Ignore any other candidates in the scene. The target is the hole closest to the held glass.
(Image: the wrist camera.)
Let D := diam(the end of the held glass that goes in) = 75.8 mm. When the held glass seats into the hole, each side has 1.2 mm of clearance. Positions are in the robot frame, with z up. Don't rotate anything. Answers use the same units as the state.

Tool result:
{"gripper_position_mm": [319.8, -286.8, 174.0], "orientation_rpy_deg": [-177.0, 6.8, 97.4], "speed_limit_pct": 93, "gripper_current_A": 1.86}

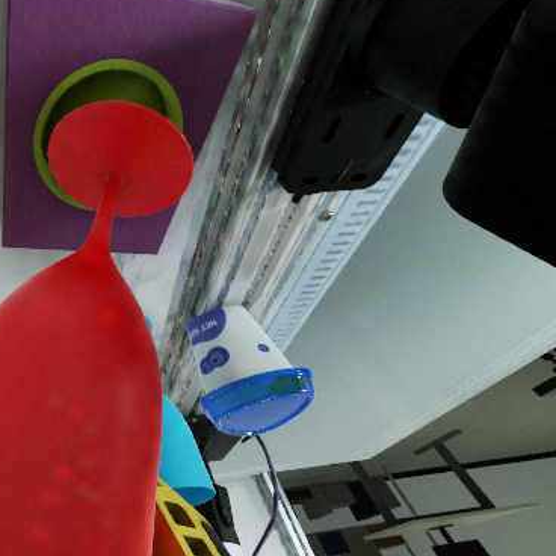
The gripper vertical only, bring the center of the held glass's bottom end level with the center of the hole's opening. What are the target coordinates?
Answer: [319.8, -286.8, 146.7]
